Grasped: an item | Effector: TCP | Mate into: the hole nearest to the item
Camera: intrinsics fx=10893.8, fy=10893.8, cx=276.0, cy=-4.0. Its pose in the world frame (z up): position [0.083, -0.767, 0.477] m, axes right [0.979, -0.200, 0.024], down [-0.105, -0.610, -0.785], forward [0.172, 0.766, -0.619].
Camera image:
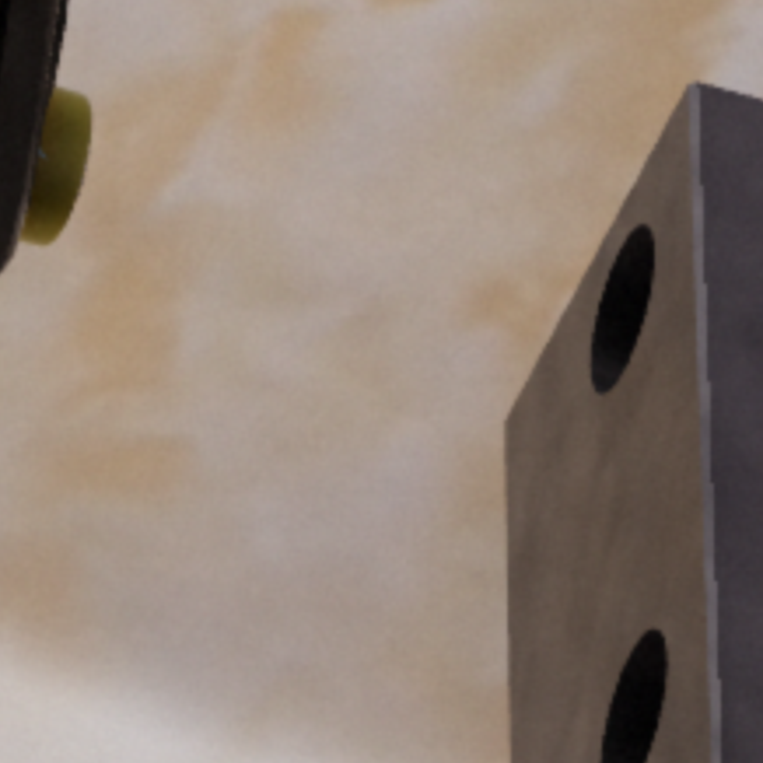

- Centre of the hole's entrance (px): [622, 309]
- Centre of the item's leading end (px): [73, 173]
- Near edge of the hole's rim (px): [645, 315]
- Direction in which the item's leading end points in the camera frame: [0.94, 0.26, 0.23]
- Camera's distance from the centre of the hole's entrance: 70.9 cm
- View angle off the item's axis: 77.7°
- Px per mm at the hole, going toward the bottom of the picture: 15.4
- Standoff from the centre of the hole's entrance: 39.5 mm
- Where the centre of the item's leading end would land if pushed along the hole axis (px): [651, 329]
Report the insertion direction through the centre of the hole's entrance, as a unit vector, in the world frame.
[0.93, -0.17, -0.32]
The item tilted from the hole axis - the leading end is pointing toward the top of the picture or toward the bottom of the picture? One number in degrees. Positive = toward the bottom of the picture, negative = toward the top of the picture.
-0.1
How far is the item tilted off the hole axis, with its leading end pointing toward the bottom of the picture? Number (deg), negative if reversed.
-0.1
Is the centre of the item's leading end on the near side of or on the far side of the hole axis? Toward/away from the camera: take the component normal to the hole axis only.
Near side
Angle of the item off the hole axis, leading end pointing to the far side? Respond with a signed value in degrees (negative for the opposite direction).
-0.4
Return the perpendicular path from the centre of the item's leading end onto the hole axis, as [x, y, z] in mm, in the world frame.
[-0.1, 6.9, -4.0]
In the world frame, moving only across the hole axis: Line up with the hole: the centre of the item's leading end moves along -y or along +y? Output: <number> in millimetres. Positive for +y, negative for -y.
6.9
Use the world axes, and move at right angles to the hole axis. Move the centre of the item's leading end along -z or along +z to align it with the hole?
-z
